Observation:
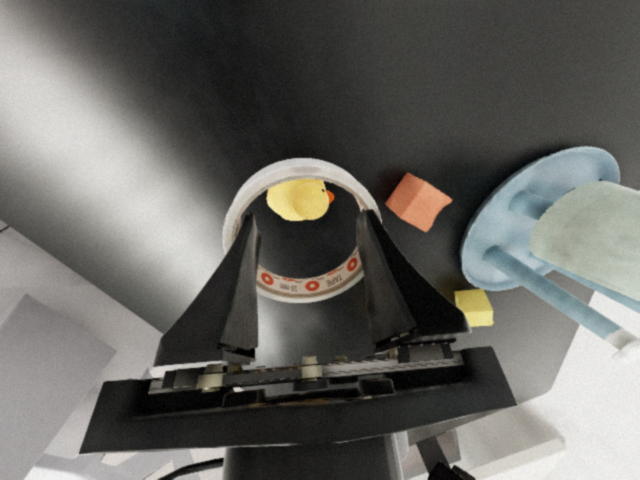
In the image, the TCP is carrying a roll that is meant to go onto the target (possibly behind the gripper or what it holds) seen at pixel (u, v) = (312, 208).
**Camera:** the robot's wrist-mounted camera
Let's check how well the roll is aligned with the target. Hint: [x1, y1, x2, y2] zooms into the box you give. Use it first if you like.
[210, 120, 420, 330]
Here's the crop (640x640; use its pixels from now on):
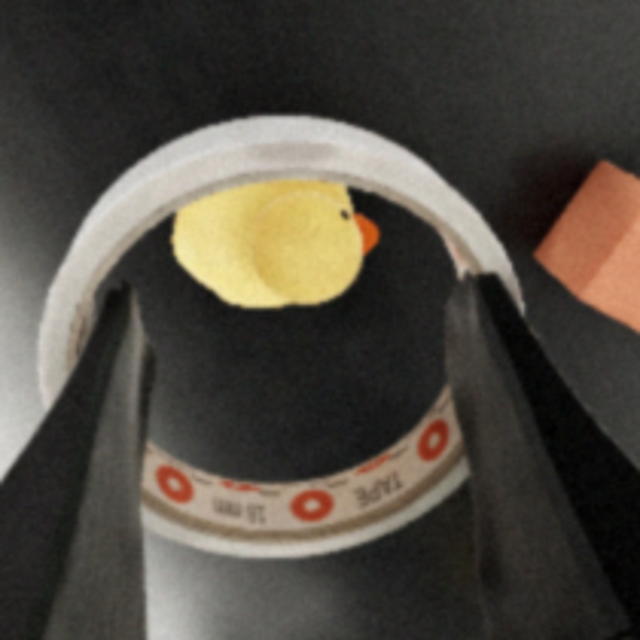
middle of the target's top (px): [313, 268]
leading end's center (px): [286, 340]
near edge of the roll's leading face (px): [218, 122]
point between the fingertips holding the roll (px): [296, 311]
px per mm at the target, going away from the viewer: 3.9
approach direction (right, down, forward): [-0.17, -0.50, 0.85]
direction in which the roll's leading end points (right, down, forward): [-0.16, -0.51, 0.84]
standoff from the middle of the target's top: 25 mm
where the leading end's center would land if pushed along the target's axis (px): [276, 291]
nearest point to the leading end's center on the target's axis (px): [330, 314]
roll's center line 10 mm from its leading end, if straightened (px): [292, 364]
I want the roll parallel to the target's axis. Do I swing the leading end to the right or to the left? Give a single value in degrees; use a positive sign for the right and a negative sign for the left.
-1
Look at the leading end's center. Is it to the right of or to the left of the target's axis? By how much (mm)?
10 mm left
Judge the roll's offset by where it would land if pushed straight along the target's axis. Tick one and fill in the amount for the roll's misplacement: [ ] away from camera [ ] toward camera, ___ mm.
Away from camera, 3 mm
